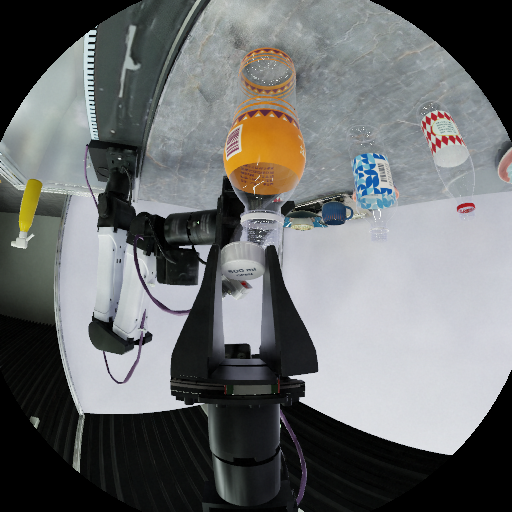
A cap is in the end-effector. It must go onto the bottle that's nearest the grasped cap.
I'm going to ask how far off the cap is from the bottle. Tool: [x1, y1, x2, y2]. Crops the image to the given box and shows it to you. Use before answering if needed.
[180, 170, 320, 310]
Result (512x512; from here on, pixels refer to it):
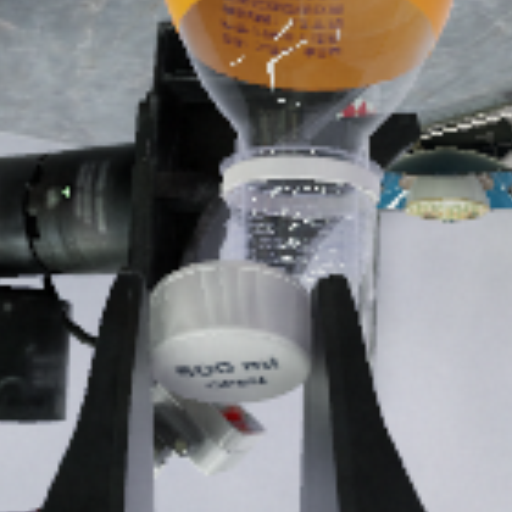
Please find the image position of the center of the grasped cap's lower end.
[230, 306]
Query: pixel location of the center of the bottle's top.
[298, 271]
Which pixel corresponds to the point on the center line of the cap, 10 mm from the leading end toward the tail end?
[230, 353]
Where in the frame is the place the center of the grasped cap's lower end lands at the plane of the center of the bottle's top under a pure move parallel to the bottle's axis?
[232, 269]
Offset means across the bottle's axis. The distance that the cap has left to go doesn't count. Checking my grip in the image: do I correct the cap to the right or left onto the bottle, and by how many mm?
Right, 12.3 mm
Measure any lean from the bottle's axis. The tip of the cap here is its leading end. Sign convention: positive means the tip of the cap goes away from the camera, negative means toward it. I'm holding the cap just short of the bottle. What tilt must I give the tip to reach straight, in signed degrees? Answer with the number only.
-26
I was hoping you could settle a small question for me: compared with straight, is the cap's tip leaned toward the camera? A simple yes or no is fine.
No
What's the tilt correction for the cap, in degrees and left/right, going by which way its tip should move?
3° right
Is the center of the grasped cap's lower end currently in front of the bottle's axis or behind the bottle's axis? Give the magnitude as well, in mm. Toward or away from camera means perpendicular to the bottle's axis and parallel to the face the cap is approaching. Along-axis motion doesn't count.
Unclear from this view: probably between 9.0 mm in front and 9.0 mm behind. I'd look again from closer, or from another side.
